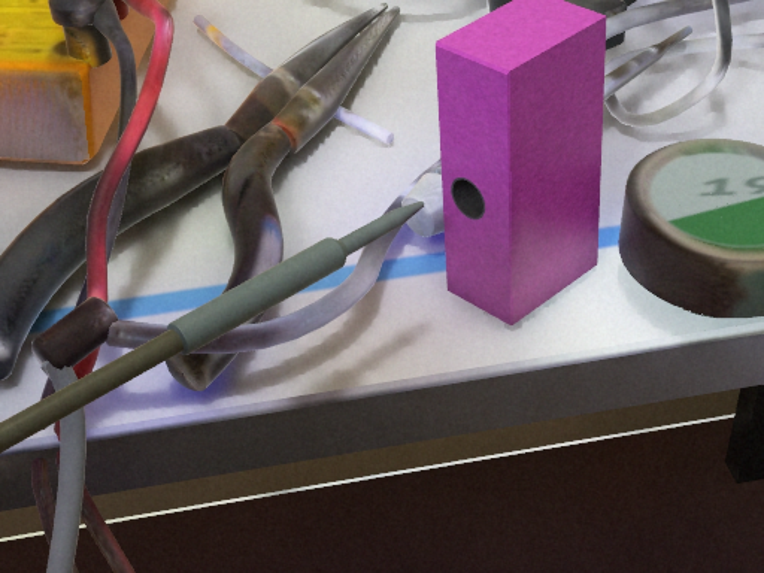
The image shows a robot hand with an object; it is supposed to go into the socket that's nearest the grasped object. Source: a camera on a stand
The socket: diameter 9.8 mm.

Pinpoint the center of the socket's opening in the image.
(467, 198)
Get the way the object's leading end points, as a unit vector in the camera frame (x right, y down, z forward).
[0.73, -0.43, 0.53]
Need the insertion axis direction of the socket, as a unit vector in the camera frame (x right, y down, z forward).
[0.72, -0.46, 0.52]
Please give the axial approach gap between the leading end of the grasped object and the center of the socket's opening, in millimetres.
12 mm
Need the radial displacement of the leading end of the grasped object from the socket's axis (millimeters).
5 mm
